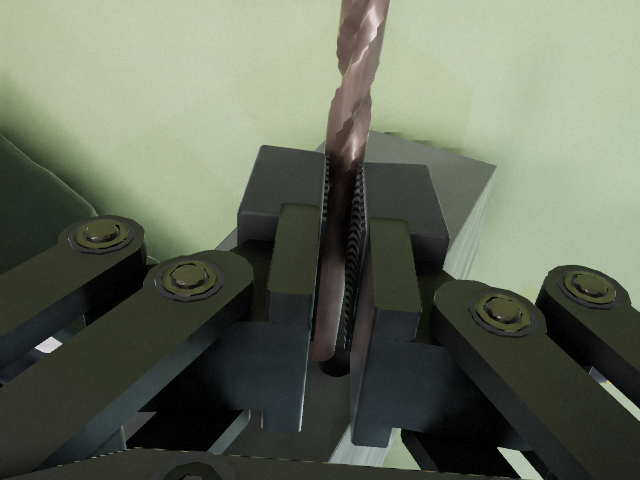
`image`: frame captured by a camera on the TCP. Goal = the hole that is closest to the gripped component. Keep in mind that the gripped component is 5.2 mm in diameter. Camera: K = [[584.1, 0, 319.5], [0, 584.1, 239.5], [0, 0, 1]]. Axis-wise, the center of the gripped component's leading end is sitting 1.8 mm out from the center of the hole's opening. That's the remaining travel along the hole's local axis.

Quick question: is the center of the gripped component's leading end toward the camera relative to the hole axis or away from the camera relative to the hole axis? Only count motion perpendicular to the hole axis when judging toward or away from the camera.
away
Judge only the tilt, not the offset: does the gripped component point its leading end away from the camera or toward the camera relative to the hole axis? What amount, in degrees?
toward, 7.7°
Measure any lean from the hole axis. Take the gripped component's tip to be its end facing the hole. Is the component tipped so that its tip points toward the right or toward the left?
Its tip points toward the left.
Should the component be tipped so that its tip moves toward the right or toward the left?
Its tip should move toward the right.
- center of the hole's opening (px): (336, 361)
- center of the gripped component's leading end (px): (318, 349)
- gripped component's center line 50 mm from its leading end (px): (362, 28)
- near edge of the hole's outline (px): (336, 377)
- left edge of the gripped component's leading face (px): (301, 348)
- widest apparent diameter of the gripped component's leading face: 33 px
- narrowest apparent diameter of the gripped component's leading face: 23 px
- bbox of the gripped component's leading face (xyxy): [301, 338, 334, 361]
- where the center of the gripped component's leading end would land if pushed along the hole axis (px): (318, 356)
